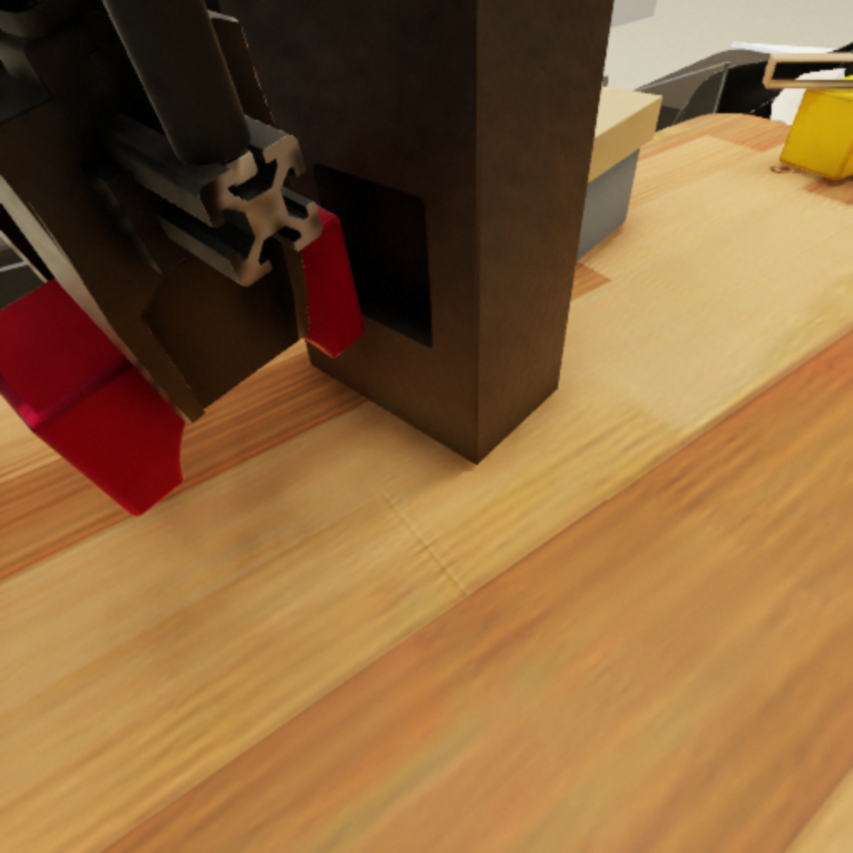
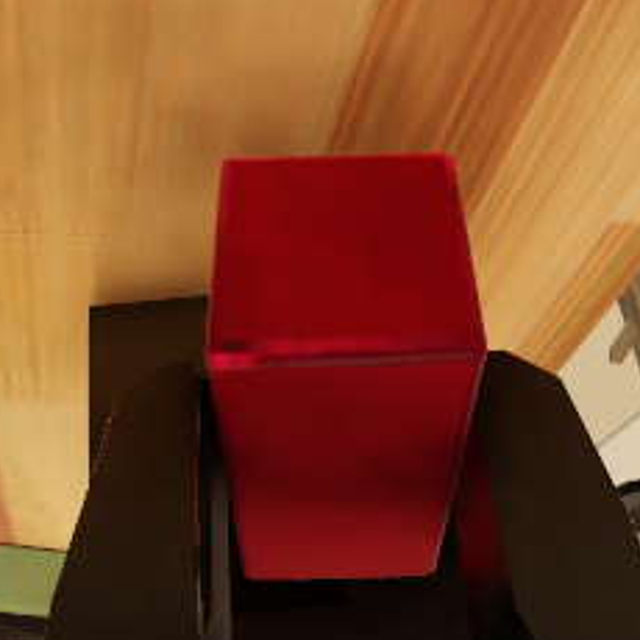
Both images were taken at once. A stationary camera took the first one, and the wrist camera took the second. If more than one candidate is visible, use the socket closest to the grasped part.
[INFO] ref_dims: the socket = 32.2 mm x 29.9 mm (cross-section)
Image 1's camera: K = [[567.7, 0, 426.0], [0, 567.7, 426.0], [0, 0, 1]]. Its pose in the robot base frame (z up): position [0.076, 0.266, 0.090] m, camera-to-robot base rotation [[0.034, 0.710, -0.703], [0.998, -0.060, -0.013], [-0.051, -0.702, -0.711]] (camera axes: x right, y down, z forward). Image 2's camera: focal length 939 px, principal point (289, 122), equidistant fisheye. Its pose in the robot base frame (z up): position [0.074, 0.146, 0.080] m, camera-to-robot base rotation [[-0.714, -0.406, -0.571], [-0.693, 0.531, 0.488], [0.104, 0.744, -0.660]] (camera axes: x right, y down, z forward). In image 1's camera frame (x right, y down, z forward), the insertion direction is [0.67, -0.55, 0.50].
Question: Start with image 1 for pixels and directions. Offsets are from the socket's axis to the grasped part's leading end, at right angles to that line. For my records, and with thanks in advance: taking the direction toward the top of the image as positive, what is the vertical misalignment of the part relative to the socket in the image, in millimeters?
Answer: +7.2 mm

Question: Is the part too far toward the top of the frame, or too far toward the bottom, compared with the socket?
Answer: Too far toward the top

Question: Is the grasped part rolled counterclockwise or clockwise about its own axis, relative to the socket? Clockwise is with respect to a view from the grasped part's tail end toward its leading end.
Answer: clockwise

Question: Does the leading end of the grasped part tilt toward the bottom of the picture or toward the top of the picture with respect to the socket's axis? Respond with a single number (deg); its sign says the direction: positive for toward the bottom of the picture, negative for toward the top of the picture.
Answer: -6

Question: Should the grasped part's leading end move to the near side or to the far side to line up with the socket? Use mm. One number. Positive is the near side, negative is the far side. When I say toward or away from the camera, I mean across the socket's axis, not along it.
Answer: 12.9

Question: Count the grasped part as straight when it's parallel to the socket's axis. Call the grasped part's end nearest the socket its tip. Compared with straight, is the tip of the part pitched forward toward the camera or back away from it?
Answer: The tip is pitched forward toward the camera.

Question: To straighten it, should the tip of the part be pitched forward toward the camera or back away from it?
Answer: The tip should be pitched back away from the camera.
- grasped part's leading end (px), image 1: (310, 252)
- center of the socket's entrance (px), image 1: (374, 259)
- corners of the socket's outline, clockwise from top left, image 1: (311, 161), (424, 198), (433, 350), (338, 302)
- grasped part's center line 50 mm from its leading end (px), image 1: (102, 398)
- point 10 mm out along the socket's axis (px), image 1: (338, 279)
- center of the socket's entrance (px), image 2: (248, 519)
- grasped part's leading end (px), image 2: (337, 493)
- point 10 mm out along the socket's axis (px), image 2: (243, 500)
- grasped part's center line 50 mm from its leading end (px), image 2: (341, 301)
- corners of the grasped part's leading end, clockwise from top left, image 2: (249, 414), (419, 410), (434, 578), (244, 582)
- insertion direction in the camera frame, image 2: [0.03, 0.66, 0.75]
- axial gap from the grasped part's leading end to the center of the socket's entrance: 5.1 mm
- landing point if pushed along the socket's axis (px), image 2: (336, 503)
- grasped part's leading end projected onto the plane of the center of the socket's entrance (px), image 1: (328, 243)

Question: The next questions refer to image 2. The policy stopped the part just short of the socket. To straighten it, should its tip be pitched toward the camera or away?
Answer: Its tip should be pitched away from the camera.

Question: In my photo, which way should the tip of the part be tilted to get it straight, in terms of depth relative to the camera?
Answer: Away from the camera
